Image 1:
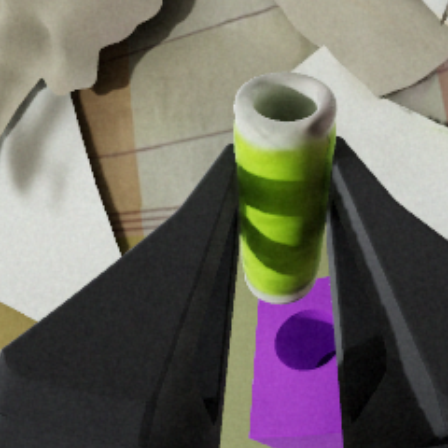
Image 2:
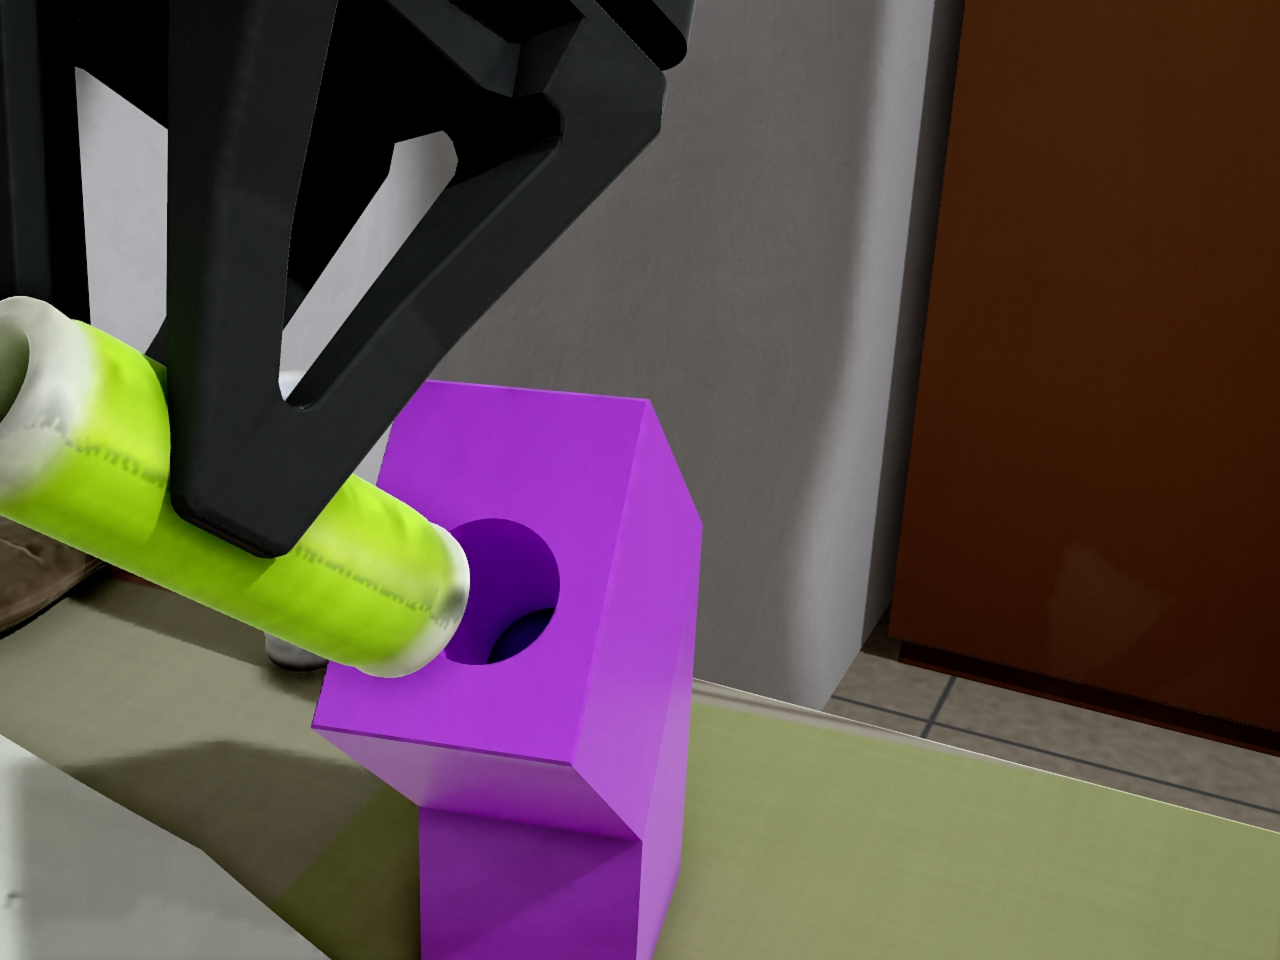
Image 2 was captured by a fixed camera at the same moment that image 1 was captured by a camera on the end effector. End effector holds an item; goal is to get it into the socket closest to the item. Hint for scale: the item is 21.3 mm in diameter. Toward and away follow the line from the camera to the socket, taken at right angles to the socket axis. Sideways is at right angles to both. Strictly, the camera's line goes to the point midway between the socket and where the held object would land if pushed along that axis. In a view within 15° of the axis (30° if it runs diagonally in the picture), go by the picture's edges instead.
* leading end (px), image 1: [280, 276]
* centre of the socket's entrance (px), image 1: [307, 339]
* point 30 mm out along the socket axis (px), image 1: [271, 299]
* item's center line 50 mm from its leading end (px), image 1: [284, 153]
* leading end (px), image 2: [410, 603]
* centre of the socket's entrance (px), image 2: [484, 590]
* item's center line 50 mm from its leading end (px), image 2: [100, 446]
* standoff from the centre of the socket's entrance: 24.6 mm
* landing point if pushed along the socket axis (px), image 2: [465, 661]
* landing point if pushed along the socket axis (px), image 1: [308, 310]

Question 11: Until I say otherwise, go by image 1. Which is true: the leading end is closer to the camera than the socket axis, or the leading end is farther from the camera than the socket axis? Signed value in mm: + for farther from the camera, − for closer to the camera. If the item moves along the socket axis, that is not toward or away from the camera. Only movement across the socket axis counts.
8.7

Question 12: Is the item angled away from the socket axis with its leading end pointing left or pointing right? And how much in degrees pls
left, 19 degrees

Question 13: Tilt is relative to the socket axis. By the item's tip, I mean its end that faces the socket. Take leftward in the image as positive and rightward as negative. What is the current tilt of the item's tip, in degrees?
19°

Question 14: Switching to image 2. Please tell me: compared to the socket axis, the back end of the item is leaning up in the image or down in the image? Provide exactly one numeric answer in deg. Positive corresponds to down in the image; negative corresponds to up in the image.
-3
